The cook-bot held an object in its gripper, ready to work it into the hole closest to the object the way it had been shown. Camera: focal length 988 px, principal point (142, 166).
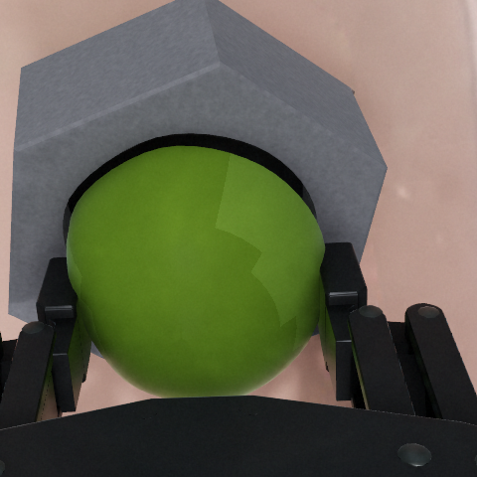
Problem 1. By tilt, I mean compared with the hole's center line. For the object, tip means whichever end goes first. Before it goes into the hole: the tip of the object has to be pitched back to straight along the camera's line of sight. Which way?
Toward the lens
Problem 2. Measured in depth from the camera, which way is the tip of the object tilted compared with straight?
Away from the camera
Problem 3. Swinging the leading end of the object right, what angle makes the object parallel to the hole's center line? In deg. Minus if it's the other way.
-8
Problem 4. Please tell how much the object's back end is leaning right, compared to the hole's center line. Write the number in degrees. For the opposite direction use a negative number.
-8
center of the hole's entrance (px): (190, 245)
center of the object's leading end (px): (195, 264)
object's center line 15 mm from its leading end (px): (191, 307)
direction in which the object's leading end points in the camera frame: [0.11, -0.47, 0.88]
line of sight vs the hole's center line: 39°
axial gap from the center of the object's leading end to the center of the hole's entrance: 0.0059 m
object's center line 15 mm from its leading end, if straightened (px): (203, 314)
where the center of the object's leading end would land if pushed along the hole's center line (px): (193, 246)
